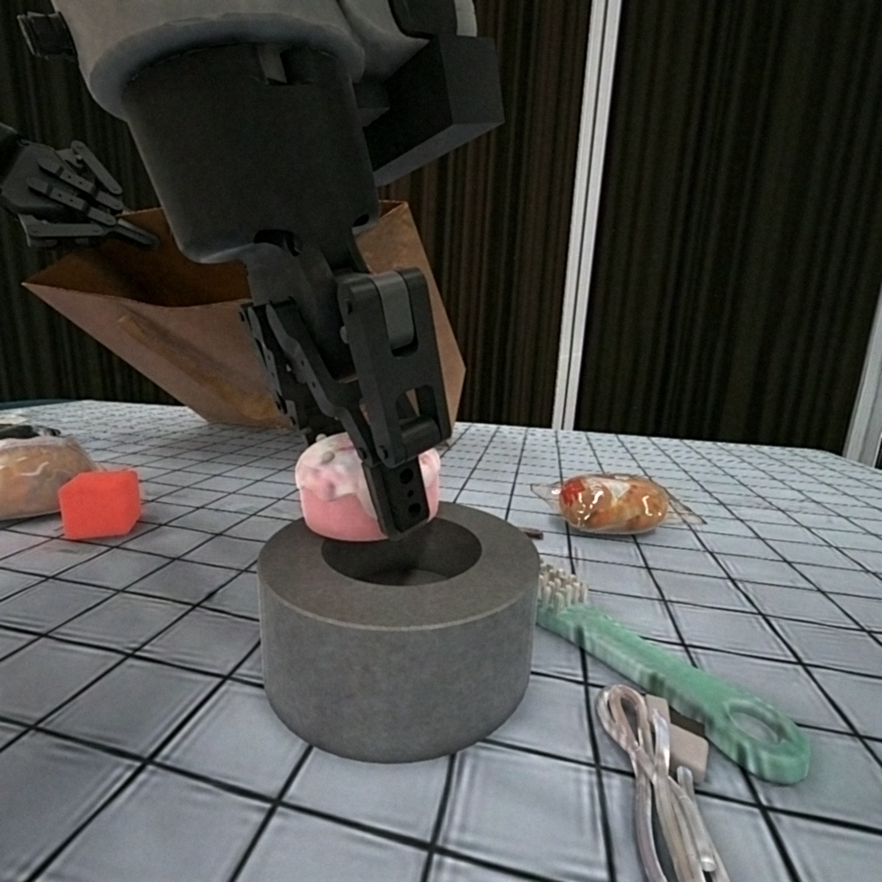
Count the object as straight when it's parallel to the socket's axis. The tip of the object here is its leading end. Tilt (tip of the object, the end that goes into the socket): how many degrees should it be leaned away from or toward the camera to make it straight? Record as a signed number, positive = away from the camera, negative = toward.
-2°
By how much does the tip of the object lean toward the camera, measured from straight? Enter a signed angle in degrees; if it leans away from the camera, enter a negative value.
-2°
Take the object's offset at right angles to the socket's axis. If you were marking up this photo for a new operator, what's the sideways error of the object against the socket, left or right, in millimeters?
Left, 13.8 mm
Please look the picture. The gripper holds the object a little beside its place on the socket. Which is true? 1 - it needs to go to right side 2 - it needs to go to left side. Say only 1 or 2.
1
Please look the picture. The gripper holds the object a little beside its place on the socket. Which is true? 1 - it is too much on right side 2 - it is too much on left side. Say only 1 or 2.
2
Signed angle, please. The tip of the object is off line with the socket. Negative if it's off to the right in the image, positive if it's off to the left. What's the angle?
-4°
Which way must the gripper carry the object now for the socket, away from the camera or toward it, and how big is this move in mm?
Toward the camera, 28.1 mm.
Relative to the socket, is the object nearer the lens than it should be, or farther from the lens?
Farther
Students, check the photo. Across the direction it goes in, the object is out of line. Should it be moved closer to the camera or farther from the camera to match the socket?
Closer
